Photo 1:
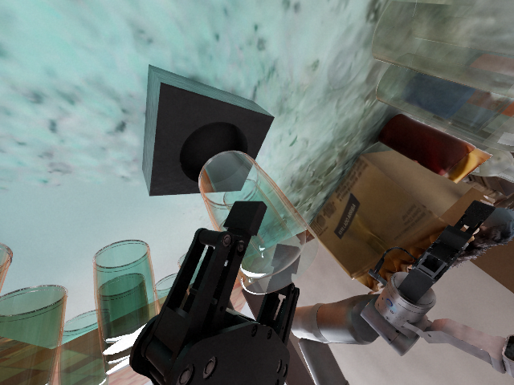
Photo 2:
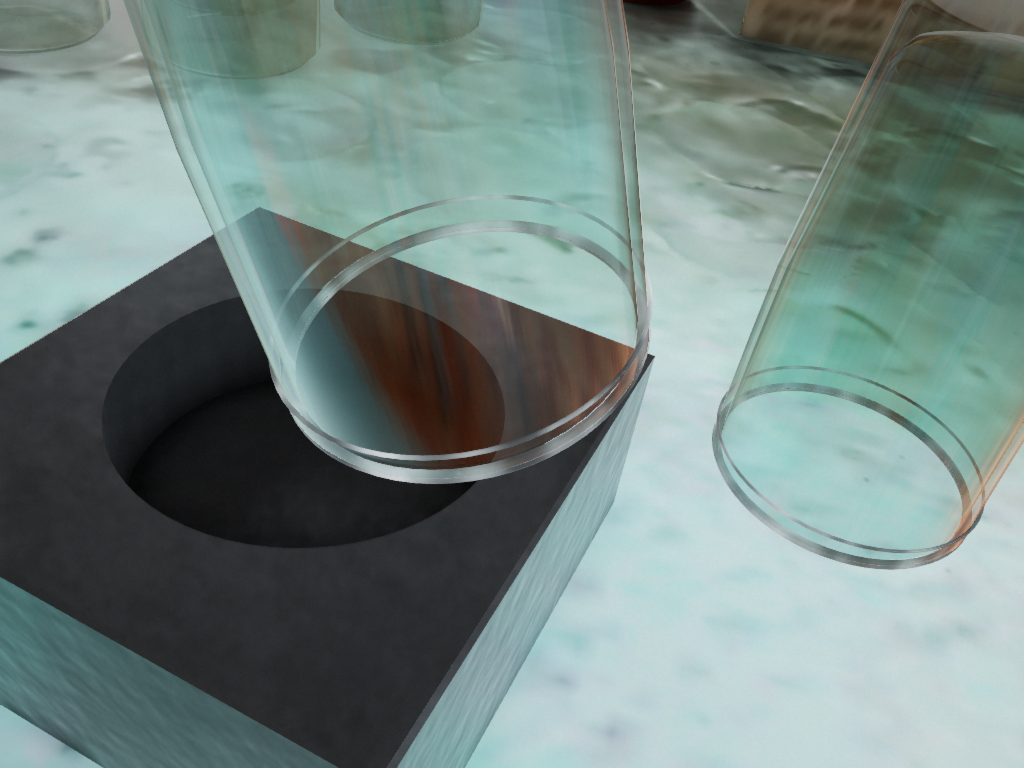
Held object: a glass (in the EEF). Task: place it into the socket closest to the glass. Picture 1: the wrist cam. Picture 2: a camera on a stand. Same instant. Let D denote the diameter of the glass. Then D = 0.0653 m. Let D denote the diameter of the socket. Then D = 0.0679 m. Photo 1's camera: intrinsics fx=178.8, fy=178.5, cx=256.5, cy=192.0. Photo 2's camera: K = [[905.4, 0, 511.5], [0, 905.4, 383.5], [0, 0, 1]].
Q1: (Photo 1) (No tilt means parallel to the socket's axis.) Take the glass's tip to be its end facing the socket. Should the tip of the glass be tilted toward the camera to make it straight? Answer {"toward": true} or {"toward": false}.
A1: {"toward": true}
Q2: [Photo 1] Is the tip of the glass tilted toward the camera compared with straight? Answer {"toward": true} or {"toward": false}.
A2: {"toward": false}
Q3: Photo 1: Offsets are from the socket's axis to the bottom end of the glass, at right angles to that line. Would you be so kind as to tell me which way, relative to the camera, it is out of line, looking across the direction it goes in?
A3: Away from the camera
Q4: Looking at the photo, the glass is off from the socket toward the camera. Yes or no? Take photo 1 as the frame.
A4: No
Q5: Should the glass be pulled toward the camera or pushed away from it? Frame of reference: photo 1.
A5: pulled
